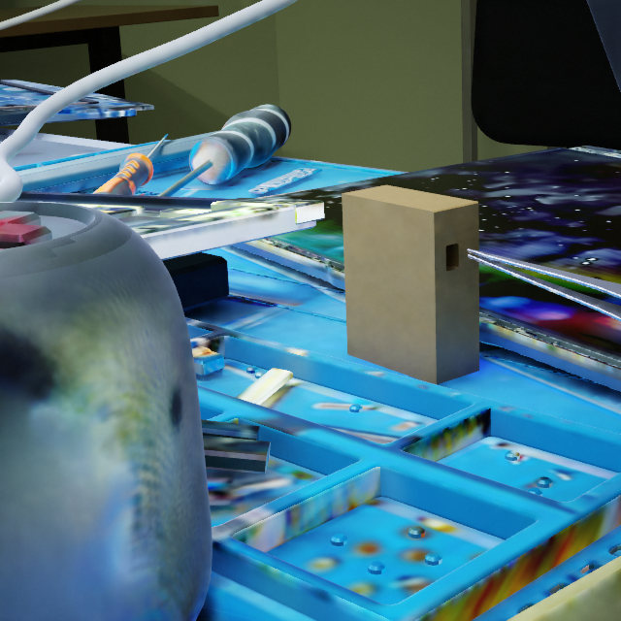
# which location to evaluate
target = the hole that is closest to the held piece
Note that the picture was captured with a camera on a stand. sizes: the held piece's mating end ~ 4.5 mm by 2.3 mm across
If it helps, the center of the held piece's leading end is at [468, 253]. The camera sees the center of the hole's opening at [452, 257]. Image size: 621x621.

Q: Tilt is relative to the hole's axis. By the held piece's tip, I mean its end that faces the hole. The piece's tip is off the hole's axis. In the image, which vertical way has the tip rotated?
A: Up
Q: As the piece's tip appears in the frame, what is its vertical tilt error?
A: Tip tilted up
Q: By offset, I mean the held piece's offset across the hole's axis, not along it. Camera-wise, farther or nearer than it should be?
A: Farther
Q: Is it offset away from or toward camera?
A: Away
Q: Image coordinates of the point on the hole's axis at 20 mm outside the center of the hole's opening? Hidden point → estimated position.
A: [513, 271]
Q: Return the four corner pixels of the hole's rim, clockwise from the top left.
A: [445, 245], [458, 242], [458, 268], [446, 271]
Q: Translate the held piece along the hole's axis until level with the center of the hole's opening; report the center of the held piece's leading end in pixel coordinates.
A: [457, 250]
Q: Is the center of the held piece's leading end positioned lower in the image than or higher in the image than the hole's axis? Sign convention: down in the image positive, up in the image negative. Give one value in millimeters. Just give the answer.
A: -2
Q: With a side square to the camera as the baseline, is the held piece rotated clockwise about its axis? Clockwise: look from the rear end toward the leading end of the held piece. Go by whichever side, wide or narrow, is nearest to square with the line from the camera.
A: no
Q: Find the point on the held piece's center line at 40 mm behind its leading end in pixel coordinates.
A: [608, 297]
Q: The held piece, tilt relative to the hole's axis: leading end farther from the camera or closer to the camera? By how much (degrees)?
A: closer, 7°
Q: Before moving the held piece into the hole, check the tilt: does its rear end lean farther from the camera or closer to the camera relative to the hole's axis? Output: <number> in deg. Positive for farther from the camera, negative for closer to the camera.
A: +7
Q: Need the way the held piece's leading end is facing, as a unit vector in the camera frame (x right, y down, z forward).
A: [-0.69, -0.28, 0.67]
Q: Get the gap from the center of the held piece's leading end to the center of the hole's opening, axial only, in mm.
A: 4 mm
